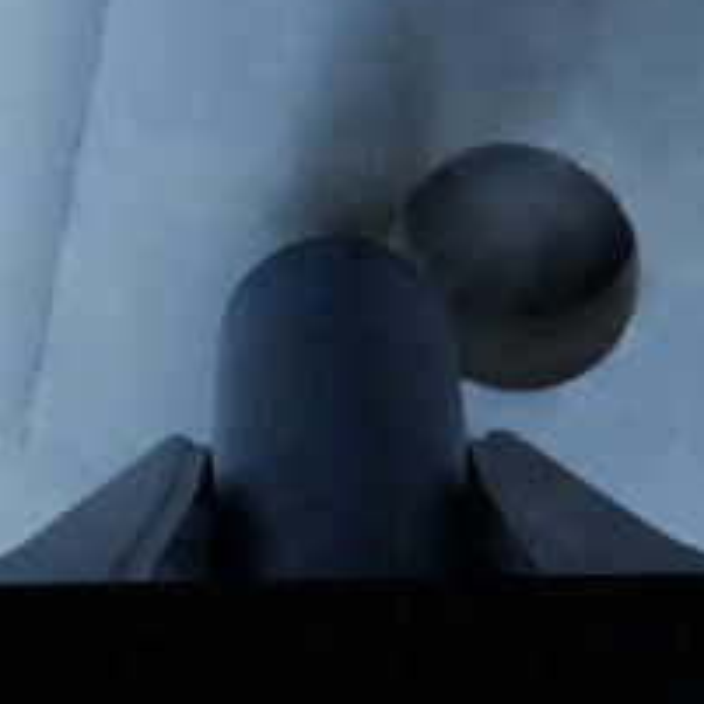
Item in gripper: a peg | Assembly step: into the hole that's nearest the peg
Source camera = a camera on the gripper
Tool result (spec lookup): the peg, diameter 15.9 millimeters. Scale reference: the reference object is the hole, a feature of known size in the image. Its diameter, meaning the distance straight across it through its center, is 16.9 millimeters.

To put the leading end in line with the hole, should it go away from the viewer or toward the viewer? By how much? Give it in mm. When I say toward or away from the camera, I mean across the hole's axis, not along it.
6 mm toward

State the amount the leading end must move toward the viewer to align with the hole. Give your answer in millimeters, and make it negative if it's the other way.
+6

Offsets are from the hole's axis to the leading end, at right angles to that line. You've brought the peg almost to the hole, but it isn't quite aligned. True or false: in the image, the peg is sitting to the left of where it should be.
True

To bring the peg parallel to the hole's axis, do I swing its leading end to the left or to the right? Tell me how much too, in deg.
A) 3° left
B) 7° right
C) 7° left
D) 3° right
B

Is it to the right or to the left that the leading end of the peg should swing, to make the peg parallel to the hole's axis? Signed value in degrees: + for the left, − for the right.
-7

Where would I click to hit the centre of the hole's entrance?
x=513, y=268

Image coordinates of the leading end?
x=335, y=351

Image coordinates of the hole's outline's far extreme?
x=487, y=387

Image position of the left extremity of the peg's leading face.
x=218, y=325

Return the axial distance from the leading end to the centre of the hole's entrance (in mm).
8

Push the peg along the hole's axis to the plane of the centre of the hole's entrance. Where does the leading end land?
x=347, y=309
